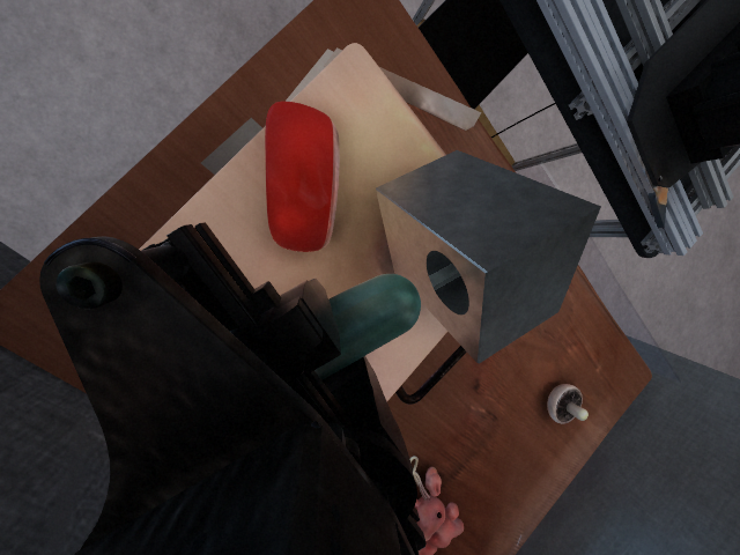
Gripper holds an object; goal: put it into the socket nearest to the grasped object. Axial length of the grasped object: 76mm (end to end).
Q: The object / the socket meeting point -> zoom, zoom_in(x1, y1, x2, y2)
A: zoom_in(330, 180, 510, 360)
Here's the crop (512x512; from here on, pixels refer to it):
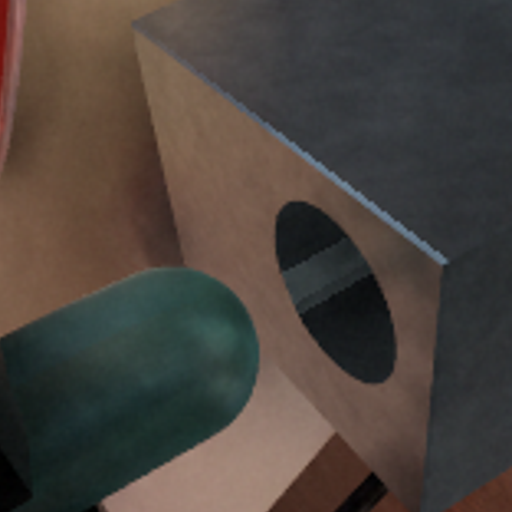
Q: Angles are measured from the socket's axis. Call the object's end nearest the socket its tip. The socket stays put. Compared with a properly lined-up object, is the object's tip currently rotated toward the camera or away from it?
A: The tip is rotated 13° toward the camera.
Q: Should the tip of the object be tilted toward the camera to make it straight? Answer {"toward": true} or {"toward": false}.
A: {"toward": false}
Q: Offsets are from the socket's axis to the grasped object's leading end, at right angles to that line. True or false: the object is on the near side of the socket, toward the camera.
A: True
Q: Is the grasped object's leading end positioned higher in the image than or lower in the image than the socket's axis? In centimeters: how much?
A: Higher, 0.33 cm
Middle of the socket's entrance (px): [330, 294]
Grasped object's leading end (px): [248, 312]
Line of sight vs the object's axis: 85 degrees
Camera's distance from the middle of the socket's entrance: 11.3 cm
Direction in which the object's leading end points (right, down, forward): [0.88, -0.48, -0.03]
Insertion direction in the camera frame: [0.87, -0.46, 0.18]
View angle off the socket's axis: 67 degrees
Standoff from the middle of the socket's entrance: 1.17 cm
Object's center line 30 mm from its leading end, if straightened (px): [44, 427]
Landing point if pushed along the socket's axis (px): [322, 270]
